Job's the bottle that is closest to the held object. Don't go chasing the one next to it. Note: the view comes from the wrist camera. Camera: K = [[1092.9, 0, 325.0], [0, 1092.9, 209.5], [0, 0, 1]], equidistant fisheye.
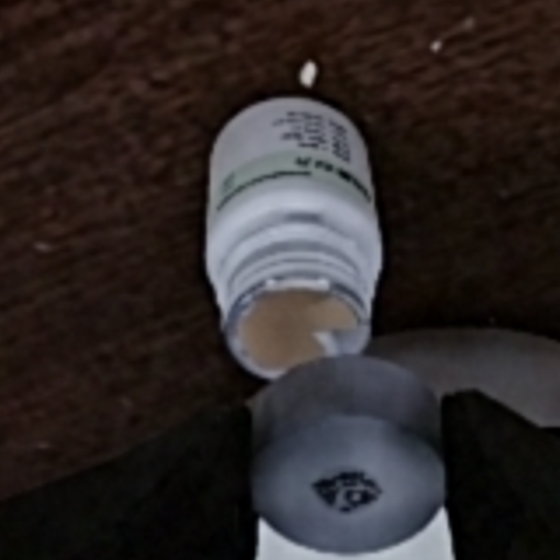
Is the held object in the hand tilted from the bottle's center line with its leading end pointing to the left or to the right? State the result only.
Right
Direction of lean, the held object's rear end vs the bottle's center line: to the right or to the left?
Left
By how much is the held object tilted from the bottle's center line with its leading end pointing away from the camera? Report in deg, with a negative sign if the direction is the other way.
7
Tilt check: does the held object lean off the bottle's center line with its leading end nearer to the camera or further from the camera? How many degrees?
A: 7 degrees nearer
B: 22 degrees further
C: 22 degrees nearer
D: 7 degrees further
D
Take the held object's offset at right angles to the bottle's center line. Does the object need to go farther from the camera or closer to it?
Farther from the camera, by 5.4 mm.
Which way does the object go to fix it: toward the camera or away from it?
Away from the camera, 5.4 mm.
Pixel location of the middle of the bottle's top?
[297, 333]
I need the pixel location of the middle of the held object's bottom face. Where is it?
[348, 429]
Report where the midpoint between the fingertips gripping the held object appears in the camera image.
[348, 445]
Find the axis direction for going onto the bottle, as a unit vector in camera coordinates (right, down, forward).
[-0.05, -0.59, 0.80]
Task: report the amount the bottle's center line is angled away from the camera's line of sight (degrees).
43
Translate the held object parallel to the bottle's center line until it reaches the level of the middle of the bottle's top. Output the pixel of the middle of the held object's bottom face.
[336, 304]
